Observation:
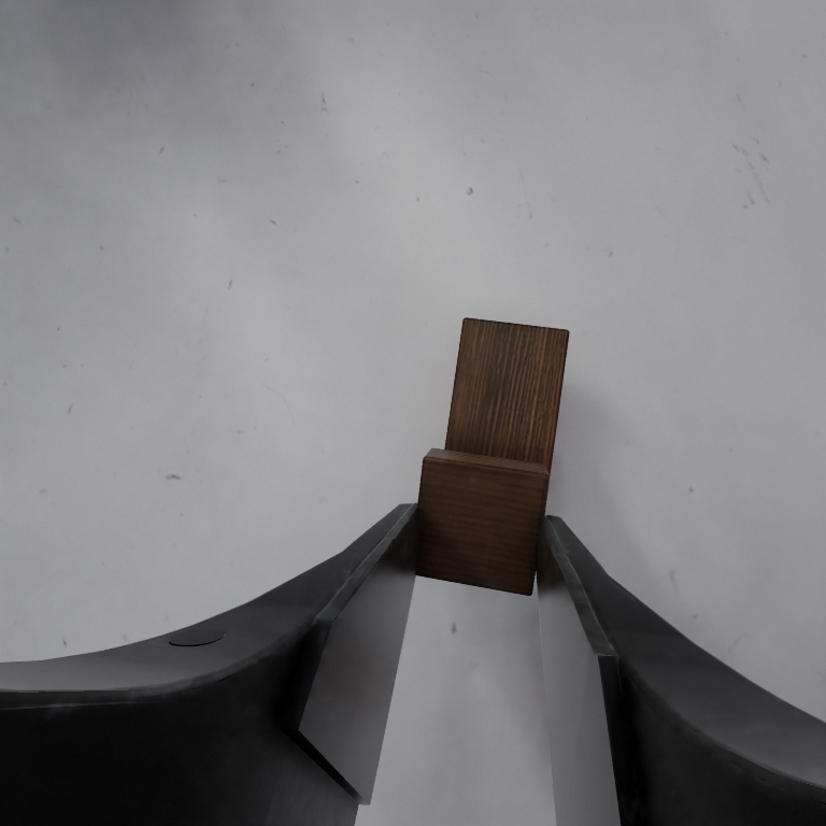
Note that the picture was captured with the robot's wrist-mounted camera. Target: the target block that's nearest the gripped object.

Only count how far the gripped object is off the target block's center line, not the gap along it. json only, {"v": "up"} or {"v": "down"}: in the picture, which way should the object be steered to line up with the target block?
{"v": "up"}
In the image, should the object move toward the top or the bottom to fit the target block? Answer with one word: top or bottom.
top
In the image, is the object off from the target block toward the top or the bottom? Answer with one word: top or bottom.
bottom
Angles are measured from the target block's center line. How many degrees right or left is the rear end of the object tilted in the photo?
3.6° left.
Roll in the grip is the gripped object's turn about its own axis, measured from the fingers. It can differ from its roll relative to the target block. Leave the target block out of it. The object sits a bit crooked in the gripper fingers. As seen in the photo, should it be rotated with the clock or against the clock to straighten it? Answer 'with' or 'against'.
against
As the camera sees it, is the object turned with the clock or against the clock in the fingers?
with
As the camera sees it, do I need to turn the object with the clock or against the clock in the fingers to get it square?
against
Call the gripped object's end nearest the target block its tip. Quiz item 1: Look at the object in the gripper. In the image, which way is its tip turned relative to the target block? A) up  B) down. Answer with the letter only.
A
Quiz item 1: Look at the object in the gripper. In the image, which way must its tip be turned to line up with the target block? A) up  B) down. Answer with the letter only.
B
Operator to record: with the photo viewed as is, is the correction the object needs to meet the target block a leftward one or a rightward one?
Rightward
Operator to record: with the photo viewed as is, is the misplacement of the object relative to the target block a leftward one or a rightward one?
Leftward
